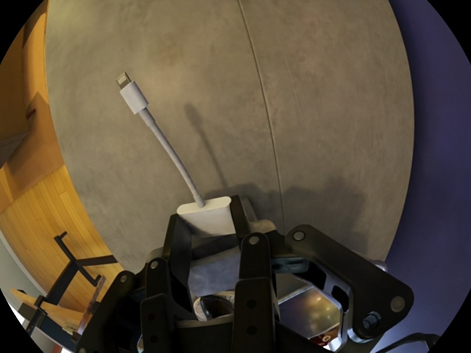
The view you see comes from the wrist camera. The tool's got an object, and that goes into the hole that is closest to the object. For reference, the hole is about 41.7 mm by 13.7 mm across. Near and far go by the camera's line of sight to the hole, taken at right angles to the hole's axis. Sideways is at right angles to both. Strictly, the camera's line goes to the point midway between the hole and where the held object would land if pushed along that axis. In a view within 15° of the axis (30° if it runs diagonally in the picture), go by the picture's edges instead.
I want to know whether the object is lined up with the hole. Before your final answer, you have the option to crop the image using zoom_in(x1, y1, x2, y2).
zoom_in(80, 60, 340, 320)
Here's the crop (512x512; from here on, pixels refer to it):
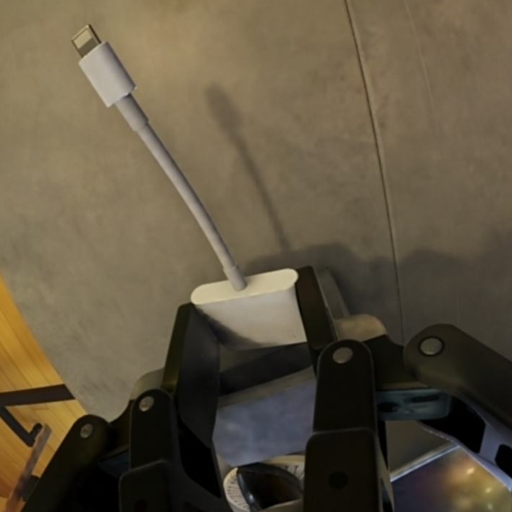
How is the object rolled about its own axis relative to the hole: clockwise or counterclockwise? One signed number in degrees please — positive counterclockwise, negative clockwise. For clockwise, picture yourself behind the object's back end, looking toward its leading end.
-11
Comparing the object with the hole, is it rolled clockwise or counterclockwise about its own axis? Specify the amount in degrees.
Clockwise, 11°
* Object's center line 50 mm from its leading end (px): (208, 232)
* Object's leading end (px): (269, 338)
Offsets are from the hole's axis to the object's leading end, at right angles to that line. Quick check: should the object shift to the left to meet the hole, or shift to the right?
It should shift to the left.
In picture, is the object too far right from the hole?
Yes
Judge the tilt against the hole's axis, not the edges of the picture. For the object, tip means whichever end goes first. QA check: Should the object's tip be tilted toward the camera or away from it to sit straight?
The tip should be tilted 15° toward the camera.
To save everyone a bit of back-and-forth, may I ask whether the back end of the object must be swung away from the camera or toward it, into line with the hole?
Away
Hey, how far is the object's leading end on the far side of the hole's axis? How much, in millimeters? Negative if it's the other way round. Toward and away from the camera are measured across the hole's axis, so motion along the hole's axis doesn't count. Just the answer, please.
+7.2
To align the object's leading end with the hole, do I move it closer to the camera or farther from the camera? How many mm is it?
Closer, 7.2 mm
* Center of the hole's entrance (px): (261, 370)
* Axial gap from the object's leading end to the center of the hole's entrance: 4.9 mm
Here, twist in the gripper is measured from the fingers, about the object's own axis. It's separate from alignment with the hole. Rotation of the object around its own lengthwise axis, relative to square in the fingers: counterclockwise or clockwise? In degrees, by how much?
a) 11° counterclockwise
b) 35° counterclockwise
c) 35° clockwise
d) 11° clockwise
d
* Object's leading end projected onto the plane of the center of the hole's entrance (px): (275, 347)
